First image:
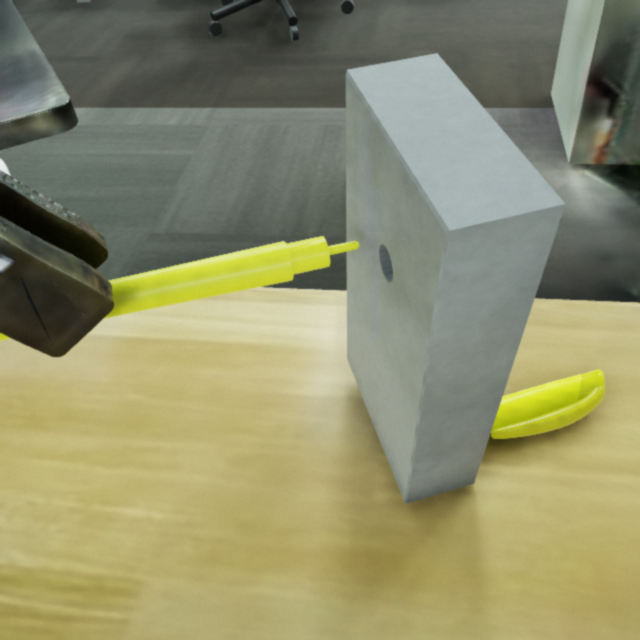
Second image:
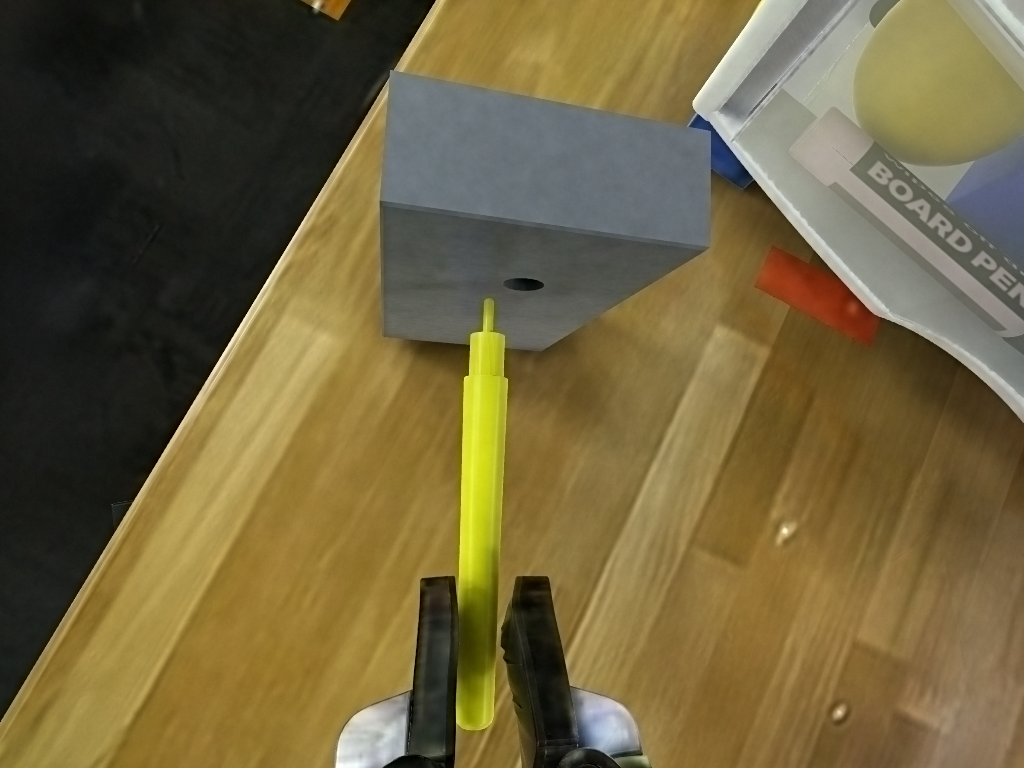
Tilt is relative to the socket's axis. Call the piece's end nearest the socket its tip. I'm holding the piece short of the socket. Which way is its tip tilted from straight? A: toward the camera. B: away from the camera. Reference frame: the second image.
B
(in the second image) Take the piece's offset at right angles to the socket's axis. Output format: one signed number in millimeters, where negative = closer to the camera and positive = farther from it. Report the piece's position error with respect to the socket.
-2.4
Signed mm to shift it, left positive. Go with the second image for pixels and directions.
-8.5 mm
